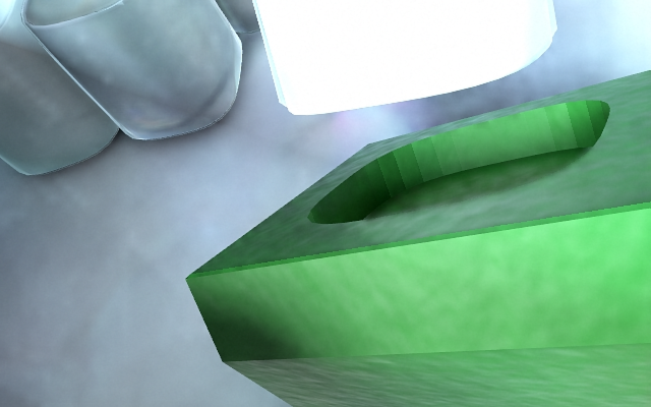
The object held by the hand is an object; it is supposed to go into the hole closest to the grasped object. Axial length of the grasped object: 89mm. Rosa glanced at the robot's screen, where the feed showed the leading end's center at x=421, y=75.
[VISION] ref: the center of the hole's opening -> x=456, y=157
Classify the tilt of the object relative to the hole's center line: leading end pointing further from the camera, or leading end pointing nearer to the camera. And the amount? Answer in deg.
3° further
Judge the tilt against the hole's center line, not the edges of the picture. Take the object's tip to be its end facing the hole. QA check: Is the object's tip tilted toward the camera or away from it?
The tip is tilted 3° away from the camera.
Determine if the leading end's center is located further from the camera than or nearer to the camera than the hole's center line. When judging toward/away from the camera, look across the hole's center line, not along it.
Further
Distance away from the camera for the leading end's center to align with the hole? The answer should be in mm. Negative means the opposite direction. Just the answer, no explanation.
-23.4
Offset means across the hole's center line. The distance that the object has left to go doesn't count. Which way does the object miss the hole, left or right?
left
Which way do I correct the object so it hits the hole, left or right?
right
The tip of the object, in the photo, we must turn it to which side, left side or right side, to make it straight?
right
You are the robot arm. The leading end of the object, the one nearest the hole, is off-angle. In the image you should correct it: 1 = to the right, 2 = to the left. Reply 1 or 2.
1
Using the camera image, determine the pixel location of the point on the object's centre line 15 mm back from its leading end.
x=410, y=25
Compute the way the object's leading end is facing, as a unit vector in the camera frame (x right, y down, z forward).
[0.25, 0.92, 0.30]
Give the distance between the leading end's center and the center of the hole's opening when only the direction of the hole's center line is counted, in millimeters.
21.9
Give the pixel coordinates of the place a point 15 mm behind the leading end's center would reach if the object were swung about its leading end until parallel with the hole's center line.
x=405, y=27
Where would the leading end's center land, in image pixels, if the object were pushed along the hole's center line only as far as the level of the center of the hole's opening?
x=443, y=143
